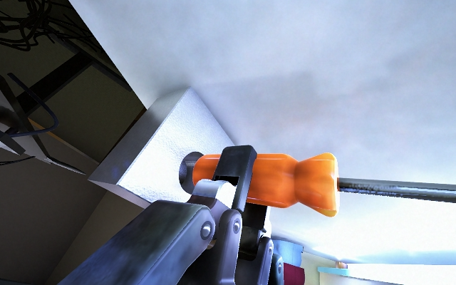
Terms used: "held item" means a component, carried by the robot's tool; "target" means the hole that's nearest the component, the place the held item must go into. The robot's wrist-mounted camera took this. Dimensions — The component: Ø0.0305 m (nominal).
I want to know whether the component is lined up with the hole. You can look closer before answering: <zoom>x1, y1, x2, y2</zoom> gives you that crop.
<zoom>180, 25, 440, 285</zoom>
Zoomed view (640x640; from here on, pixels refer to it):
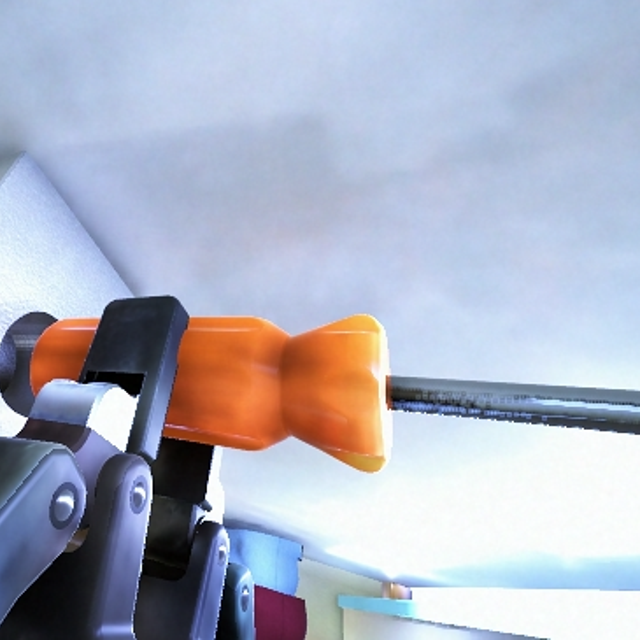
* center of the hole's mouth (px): (38, 363)
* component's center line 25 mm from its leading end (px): (124, 371)
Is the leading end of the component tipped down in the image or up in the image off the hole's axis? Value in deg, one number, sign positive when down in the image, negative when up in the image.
-1
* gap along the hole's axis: 2.9 mm
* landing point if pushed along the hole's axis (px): (52, 366)
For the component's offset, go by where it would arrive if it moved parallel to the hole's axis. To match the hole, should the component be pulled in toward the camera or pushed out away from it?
Pulled in
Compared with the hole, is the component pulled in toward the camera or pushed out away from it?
Pushed out
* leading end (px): (59, 366)
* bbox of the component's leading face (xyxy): [26, 322, 87, 411]
